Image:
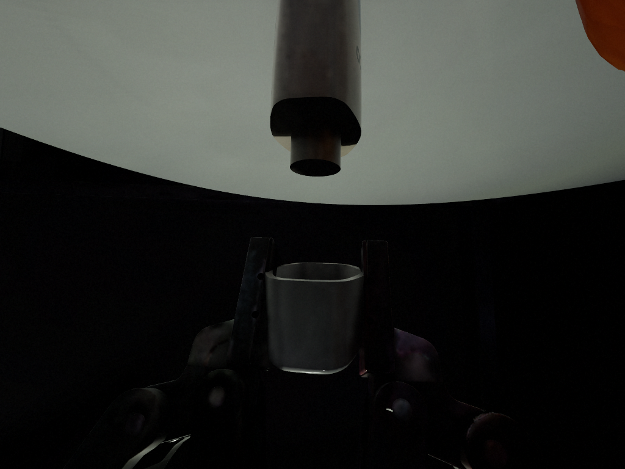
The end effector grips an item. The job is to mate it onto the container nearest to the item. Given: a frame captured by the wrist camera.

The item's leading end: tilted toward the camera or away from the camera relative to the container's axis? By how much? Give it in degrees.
toward, 6 degrees
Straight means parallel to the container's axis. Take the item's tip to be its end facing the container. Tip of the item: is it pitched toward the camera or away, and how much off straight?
Toward, 6°
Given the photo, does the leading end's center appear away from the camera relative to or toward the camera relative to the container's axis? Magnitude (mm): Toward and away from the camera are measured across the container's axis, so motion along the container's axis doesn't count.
toward, 5.0 mm
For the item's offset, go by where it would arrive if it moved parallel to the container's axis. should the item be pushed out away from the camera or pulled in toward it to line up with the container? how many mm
pushed out away from the camera, 5.0 mm
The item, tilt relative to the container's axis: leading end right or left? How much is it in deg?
left, 1 degree
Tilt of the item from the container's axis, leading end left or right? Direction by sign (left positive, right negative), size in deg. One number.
+1
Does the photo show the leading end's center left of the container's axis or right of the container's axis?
right
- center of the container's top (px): x=315, y=169
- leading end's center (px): x=316, y=269
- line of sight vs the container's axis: 71 degrees
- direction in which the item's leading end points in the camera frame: [0.01, -1.00, 0.00]
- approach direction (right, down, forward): [0.03, -0.99, 0.10]
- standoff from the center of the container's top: 35.3 mm
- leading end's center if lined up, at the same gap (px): x=312, y=269
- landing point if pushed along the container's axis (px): x=319, y=164
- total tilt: 6 degrees
